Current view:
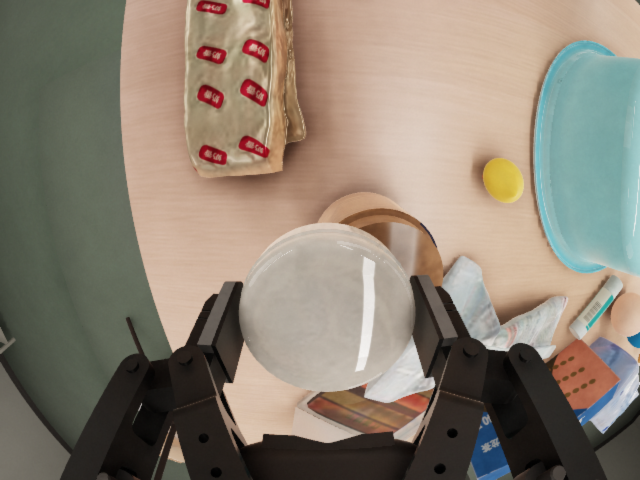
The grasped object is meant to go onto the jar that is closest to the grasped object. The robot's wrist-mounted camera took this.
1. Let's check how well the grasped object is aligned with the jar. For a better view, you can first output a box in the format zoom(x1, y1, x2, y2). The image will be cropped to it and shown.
zoom(220, 80, 600, 460)
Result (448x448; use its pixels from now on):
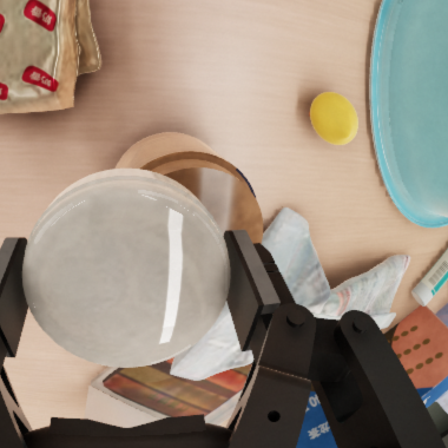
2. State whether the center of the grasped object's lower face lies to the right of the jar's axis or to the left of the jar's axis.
Left
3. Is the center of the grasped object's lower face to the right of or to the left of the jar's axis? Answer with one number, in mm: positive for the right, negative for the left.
-26.7
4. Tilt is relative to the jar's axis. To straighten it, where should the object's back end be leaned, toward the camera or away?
It should be leaned away from the camera.
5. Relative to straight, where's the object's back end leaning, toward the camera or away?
It's leaning toward the camera.
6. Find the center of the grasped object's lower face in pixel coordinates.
(126, 260)
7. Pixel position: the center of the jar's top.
(192, 242)
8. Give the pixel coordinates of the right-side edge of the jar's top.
(264, 222)
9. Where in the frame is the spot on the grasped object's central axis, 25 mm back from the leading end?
(126, 295)
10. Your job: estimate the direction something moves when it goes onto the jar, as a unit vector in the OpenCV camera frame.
[0.00, -0.32, 0.95]
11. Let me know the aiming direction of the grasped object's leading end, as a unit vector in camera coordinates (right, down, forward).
[0.02, -0.22, 0.98]
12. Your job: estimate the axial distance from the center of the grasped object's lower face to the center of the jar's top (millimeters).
9.3 mm
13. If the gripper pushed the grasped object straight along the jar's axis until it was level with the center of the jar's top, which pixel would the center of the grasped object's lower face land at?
(125, 248)
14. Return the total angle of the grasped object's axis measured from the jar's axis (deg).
6 deg
